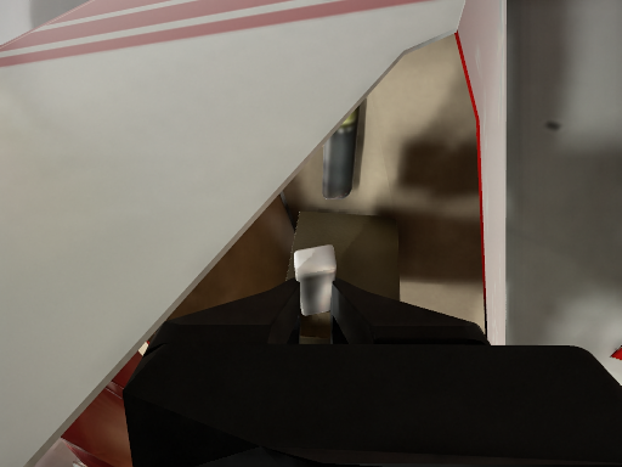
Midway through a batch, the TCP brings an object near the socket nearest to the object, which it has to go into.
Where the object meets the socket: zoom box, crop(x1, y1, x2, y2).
crop(250, 240, 410, 400)
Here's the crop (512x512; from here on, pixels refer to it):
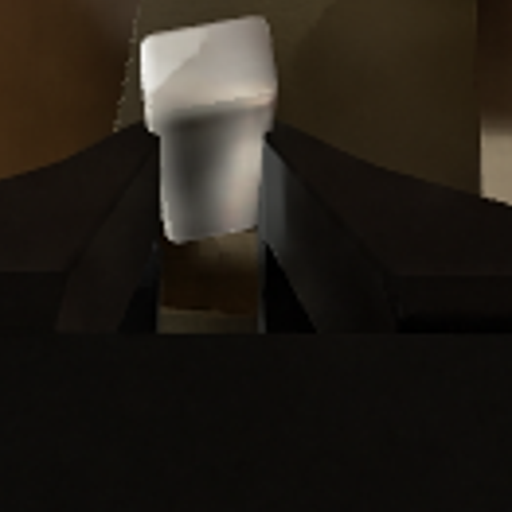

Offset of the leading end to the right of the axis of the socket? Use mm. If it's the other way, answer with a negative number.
0.2

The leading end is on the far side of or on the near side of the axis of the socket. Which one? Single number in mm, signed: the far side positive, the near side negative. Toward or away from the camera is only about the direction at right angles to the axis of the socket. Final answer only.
3.3

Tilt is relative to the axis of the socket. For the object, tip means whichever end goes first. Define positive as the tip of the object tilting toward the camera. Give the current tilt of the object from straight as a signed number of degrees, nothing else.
-7

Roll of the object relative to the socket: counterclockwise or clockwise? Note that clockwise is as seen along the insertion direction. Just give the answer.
counterclockwise

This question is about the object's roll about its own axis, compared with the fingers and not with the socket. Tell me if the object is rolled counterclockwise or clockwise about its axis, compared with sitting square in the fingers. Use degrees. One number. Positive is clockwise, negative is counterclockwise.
-6
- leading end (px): (205, 204)
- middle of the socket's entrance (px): (204, 268)
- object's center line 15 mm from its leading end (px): (204, 129)
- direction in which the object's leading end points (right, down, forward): [0.01, 0.62, 0.78]
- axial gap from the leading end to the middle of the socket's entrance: 7.2 mm
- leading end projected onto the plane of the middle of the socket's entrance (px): (206, 243)
